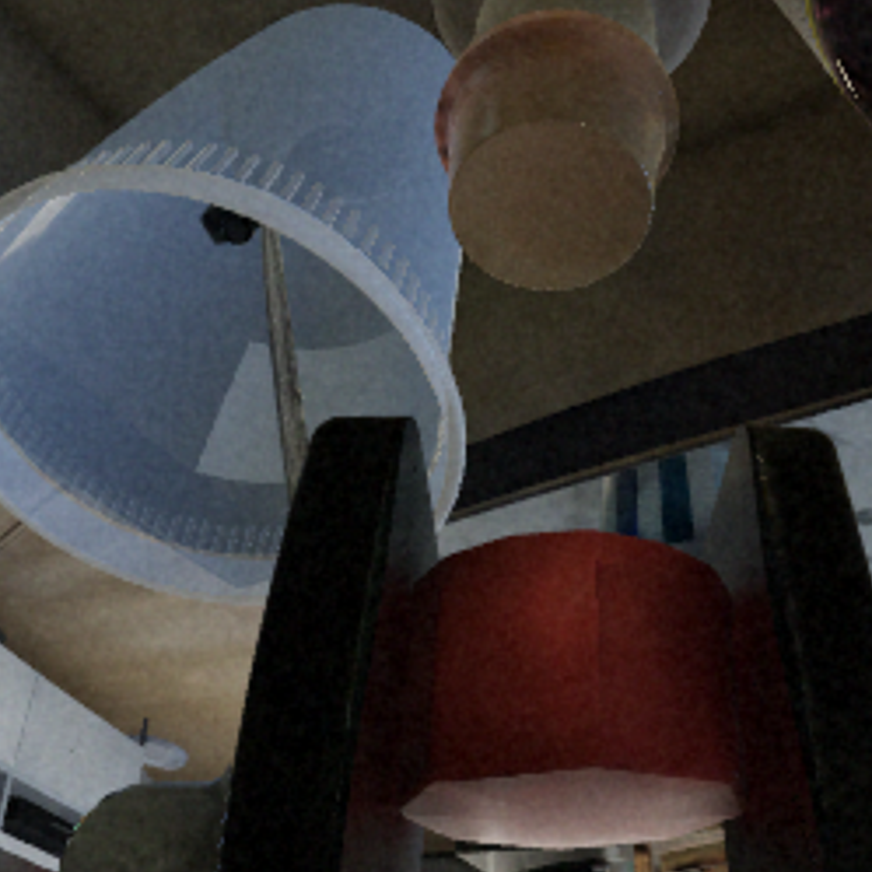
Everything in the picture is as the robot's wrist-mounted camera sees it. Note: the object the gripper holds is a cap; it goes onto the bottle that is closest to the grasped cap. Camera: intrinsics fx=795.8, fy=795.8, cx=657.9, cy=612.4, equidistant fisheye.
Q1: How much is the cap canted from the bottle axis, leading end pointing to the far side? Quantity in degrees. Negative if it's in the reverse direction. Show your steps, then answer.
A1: If it were straight, the cap would be seen about 59° from end-on
It's seen about 63° from end-on
Its back end leans 63 - 59 = 4° to the far side, so its leading end points to the near side
Answer: -4

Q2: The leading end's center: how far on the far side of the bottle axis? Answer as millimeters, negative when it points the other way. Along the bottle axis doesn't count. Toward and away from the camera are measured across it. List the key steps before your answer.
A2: Leading end at (568, 621), bottle at (550, 210)
Gap along the axis ≈ 33.2 mm
Pushed straight on, it lands at (571, 336)
Its miss has a component of 125.7 px to the far side
Scale that way ≈ 8.63 px/mm
Offset = 125.7 / 8.63 = 14.6 mm
Answer: 14.6

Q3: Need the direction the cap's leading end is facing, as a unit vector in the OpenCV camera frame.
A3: [-0.06, -0.89, 0.45]

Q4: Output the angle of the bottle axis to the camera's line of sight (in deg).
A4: 29°

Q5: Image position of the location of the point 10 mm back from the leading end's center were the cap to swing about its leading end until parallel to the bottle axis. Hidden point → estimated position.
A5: (570, 747)

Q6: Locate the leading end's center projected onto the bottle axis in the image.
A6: (531, 490)
